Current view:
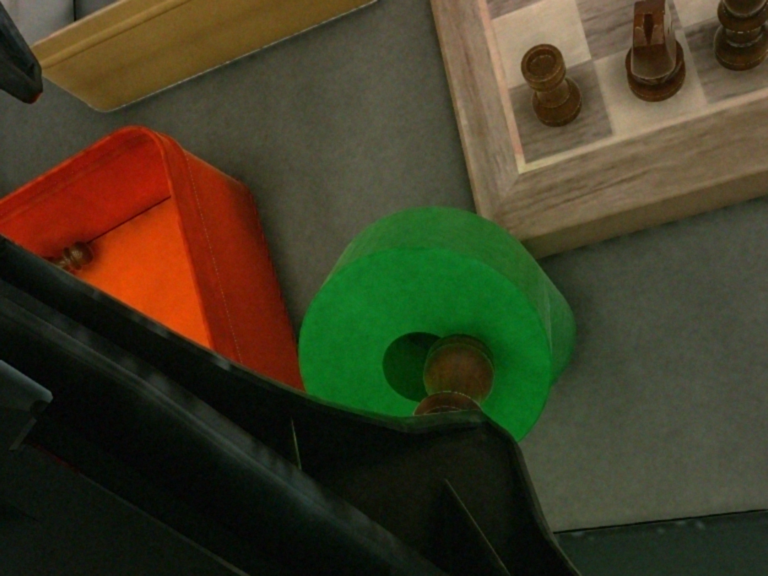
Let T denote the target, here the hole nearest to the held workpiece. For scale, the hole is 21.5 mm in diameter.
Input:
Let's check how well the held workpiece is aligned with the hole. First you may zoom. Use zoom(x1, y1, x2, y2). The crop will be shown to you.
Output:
zoom(320, 220, 560, 460)
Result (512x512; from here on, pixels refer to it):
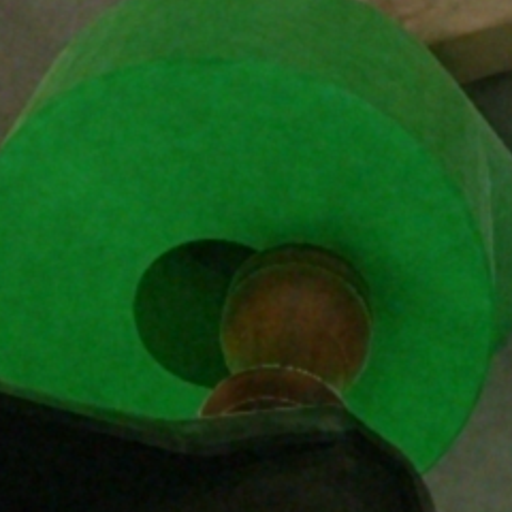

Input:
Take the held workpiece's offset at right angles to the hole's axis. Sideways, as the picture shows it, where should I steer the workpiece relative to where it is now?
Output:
Further left

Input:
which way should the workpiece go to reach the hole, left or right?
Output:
left

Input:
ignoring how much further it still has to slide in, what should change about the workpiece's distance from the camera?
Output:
make it farther

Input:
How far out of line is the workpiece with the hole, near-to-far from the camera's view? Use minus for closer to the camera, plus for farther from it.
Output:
-4.9 mm

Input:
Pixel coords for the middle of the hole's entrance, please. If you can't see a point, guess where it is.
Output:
x=216, y=315

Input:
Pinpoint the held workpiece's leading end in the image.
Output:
x=300, y=306

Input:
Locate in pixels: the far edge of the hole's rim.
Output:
x=202, y=386

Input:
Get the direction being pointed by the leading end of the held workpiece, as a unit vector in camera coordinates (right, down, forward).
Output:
[0.18, -0.39, 0.90]

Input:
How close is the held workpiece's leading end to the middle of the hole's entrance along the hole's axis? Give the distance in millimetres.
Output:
1.8 mm

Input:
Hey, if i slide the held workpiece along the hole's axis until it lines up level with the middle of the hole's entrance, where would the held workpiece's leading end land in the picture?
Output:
x=302, y=299
